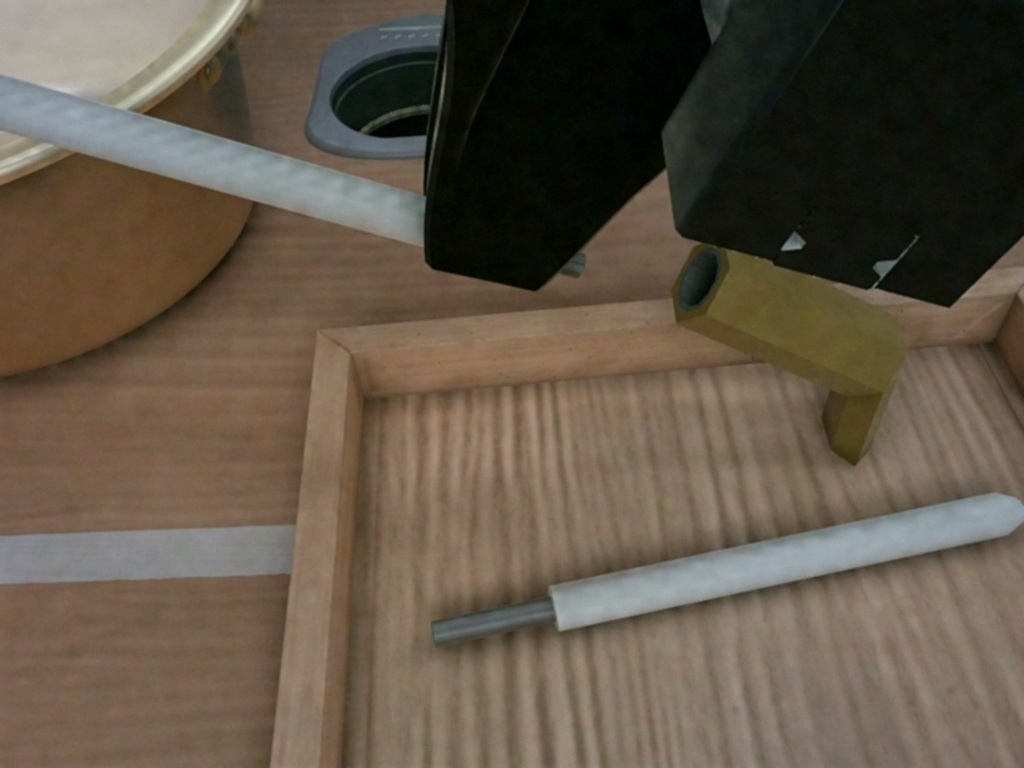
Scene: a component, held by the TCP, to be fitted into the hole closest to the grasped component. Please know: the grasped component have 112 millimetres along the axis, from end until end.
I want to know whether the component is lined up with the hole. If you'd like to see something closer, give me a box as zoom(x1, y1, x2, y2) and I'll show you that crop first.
zoom(520, 170, 770, 420)
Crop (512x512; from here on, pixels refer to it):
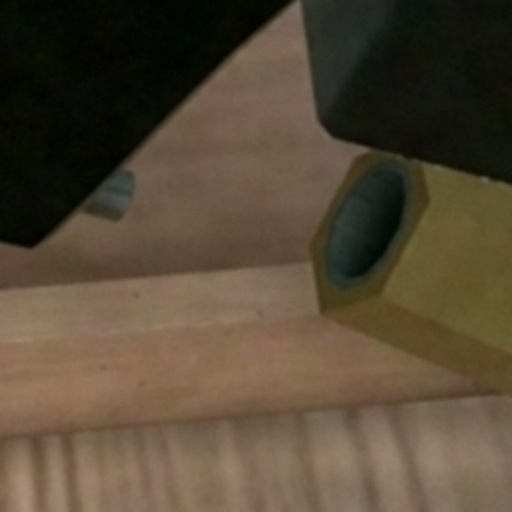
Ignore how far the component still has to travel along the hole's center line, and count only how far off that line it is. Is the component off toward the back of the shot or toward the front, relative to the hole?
Toward the back
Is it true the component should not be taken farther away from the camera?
Yes
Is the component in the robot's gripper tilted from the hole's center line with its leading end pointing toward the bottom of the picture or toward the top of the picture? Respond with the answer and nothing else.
up
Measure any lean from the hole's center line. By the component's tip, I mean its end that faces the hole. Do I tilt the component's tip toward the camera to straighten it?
No.
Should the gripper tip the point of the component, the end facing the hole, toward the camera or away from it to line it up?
Away from it
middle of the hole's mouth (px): [366, 224]
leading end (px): [126, 197]
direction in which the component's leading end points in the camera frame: [0.94, 0.23, 0.24]
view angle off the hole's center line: 61°
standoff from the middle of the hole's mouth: 17.7 mm
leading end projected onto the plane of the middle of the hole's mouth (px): [293, 269]
